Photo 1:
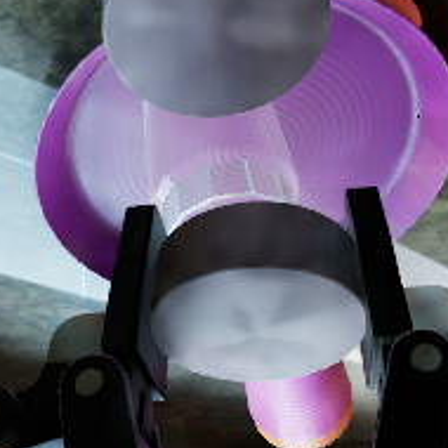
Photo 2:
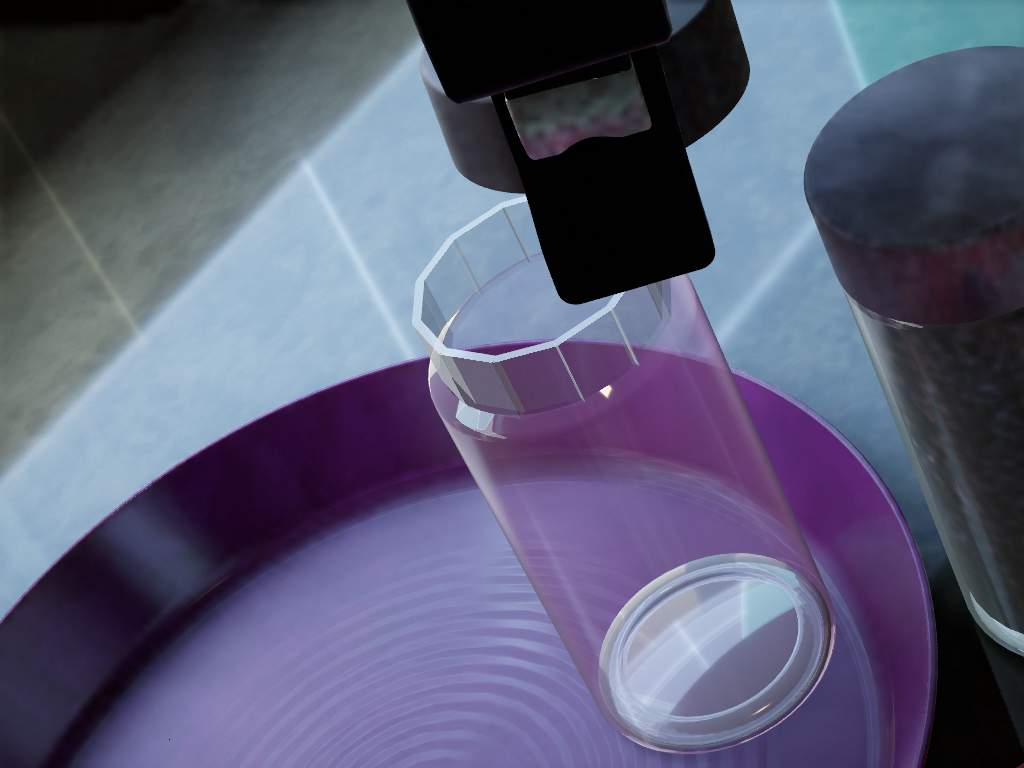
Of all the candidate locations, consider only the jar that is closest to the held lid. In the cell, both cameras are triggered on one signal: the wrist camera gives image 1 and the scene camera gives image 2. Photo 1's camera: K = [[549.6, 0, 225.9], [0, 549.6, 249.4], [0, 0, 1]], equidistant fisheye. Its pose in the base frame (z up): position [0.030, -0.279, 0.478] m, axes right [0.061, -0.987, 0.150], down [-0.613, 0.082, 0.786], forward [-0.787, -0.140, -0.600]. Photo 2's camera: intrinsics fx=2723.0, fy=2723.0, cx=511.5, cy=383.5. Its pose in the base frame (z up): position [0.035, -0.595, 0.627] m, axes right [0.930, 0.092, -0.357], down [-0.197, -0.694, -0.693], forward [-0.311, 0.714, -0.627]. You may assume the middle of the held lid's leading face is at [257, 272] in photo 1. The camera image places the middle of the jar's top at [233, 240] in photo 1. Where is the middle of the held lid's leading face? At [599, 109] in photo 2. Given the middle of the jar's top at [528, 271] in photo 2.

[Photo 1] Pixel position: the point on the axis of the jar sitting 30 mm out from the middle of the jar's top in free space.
[253, 339]
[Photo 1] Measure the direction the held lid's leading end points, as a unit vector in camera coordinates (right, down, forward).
[0.01, -0.76, 0.64]
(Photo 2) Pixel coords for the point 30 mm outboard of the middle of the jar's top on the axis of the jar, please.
[452, 115]
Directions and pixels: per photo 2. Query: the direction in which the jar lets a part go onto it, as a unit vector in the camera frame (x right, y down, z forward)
[0.36, 0.69, 0.63]
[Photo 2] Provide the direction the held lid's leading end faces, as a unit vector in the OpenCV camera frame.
[0.30, 0.80, 0.52]
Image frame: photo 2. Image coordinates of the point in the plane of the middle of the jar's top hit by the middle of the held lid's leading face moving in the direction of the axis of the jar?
[658, 240]
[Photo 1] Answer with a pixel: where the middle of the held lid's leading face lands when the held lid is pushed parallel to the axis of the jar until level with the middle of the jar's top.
[238, 187]
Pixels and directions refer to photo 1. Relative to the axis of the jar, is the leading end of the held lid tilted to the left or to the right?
Right
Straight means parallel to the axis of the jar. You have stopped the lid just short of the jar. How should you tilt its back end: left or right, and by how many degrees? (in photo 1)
Right, 9°
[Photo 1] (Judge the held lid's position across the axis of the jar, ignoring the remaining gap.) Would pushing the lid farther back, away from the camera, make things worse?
No
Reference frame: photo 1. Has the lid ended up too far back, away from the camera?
No
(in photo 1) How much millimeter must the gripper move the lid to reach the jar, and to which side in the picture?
3.9 mm to the left
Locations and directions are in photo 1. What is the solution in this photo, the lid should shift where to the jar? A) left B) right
A
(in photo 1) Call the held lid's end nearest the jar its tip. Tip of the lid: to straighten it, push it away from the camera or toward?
Toward
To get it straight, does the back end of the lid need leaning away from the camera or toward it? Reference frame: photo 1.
Away from the camera
